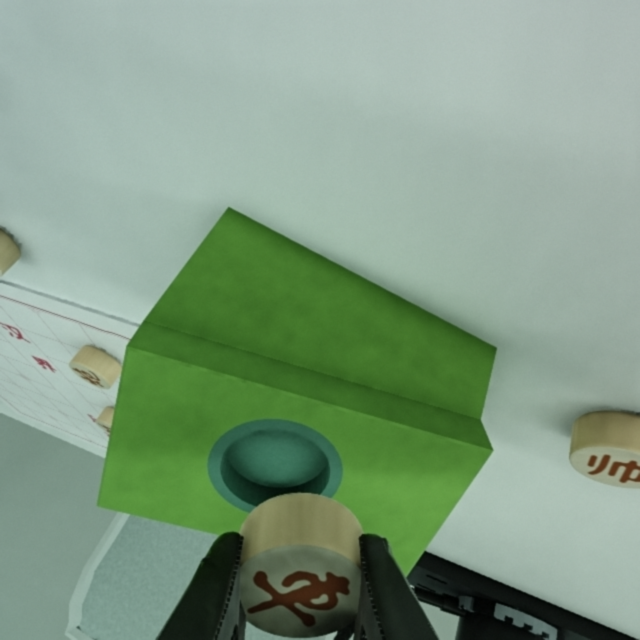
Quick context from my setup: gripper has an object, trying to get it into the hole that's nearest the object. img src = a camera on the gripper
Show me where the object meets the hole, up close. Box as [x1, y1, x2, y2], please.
[170, 310, 500, 640]
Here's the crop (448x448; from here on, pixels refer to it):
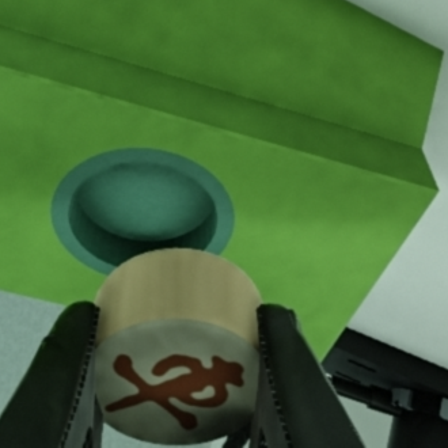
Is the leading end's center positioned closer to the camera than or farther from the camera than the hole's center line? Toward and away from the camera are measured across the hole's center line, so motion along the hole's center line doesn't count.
closer
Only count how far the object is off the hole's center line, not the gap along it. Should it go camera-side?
No.
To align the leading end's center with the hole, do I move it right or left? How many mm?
left, 7.1 mm
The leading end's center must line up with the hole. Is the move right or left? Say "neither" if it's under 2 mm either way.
left
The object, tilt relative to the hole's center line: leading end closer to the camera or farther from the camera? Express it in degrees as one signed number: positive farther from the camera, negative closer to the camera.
4
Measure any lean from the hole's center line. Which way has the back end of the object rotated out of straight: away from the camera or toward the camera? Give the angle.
Toward the camera, 4°
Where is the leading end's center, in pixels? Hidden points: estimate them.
[178, 309]
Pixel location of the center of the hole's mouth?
[142, 219]
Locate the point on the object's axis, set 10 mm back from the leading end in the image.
[176, 370]
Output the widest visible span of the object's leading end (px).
169 px
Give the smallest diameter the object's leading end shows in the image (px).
122 px
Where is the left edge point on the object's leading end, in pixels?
[94, 303]
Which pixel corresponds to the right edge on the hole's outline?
[217, 225]
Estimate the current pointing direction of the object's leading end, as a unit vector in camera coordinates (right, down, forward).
[0.00, -0.42, 0.91]
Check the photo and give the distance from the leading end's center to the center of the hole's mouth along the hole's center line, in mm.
24.1 mm
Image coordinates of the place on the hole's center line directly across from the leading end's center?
[128, 338]
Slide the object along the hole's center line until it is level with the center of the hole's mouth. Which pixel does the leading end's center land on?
[184, 191]
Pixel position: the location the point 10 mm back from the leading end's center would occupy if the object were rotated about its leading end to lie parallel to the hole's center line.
[175, 373]
